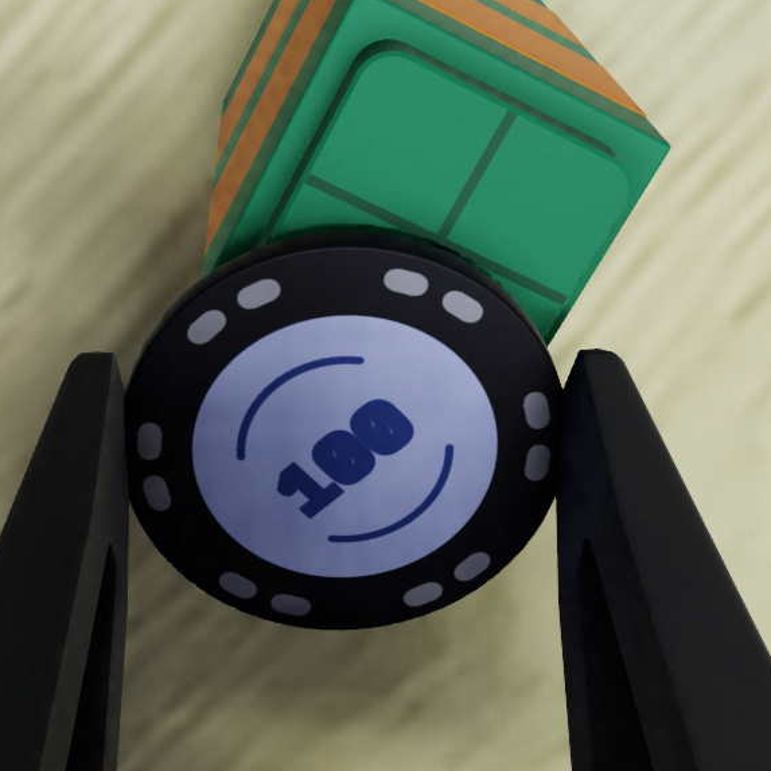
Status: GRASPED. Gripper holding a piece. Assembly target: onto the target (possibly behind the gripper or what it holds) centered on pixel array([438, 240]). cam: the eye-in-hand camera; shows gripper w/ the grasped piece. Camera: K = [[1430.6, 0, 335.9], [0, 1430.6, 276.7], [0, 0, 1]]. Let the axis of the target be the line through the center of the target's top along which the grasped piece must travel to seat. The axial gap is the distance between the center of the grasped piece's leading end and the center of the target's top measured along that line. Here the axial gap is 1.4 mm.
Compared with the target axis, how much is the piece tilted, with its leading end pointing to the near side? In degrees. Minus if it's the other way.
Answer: 3

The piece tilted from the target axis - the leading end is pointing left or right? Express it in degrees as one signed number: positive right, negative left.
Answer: 1

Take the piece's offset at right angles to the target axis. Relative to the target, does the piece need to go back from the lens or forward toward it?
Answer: Forward toward the lens, 16 mm.

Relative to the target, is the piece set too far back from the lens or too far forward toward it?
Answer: Too far back from the lens, 16 mm.
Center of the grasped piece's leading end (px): (343,432)
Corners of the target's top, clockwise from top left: (375,37), (648,175), (495,422), (233,304)
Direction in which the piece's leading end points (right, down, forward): [-0.04, -0.42, 0.91]
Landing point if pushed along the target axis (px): (342,425)
